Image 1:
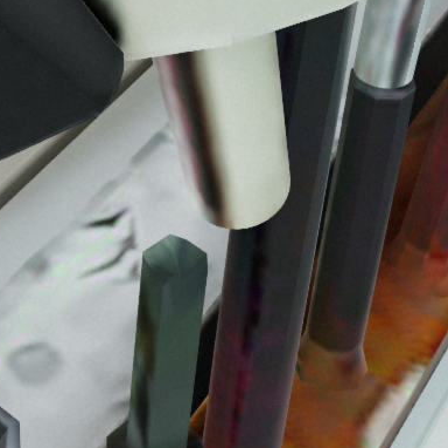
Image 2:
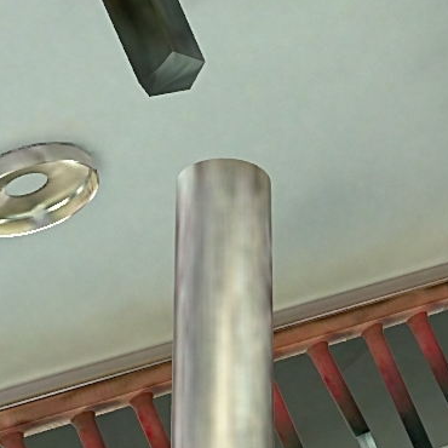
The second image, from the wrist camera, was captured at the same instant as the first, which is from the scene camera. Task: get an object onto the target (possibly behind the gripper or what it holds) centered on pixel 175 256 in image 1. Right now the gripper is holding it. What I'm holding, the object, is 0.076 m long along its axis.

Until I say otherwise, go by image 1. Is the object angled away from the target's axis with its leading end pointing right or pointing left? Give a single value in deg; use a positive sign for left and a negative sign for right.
-10.4

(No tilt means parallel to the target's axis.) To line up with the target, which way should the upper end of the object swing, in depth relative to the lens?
Away from the lens

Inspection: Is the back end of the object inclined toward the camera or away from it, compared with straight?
The back end is inclined 19.4° toward the camera.
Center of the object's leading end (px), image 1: [238, 183]
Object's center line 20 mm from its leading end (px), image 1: [220, 83]
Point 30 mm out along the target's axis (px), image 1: [196, 56]
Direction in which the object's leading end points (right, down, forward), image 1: [0.17, 0.37, 0.91]
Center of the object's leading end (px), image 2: [223, 185]
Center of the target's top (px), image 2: [174, 79]
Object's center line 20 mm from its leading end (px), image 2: [223, 327]
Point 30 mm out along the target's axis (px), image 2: [260, 292]
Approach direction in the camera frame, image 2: [-0.35, -0.92, 0.17]
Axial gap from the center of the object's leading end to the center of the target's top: 13 mm
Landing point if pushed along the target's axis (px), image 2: [189, 100]
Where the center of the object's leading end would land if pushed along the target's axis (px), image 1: [227, 259]
